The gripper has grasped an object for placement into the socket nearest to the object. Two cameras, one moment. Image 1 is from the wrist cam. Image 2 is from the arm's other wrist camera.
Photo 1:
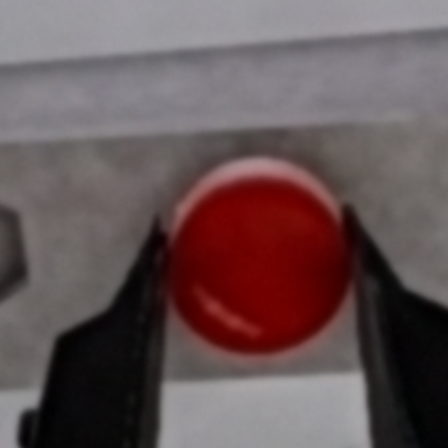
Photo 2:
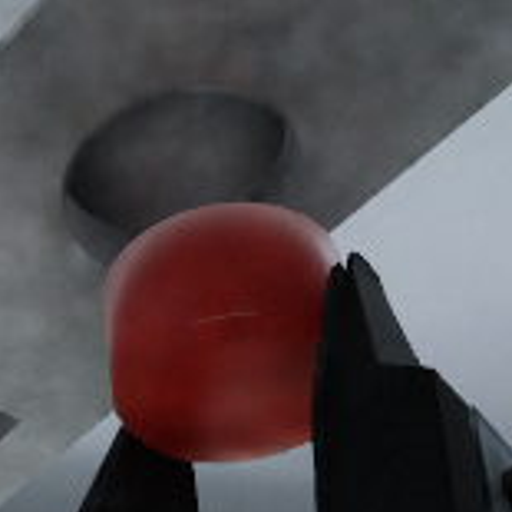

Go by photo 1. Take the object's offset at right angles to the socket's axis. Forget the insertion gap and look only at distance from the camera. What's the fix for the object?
Move it away from the camera.

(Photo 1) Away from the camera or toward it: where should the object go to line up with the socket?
Away from it

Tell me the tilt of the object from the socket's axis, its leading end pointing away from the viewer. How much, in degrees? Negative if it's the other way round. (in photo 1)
2

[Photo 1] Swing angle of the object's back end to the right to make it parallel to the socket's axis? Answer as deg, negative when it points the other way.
-5

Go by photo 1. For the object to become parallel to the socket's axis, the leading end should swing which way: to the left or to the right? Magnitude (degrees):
right, 5 deg

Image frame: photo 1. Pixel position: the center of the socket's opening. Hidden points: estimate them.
(253, 236)

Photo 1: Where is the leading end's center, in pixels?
(258, 236)

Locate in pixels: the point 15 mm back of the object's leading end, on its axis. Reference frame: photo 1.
(260, 273)

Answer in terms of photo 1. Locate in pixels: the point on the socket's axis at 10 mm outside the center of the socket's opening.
(249, 258)

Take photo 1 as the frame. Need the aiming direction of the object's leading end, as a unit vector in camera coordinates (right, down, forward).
[-0.10, -0.24, 0.97]

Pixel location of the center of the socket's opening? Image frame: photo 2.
(185, 190)

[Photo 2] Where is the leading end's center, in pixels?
(223, 289)

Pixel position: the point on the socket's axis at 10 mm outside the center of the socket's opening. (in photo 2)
(199, 240)

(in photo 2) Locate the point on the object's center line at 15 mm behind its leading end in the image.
(242, 385)

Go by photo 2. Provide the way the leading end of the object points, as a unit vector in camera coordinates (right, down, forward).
[-0.16, -0.77, 0.62]

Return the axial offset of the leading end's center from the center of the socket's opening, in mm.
13 mm

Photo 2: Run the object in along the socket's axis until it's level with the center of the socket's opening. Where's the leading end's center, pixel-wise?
(203, 221)

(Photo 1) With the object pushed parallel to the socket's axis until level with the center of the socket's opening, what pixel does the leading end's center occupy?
(263, 208)
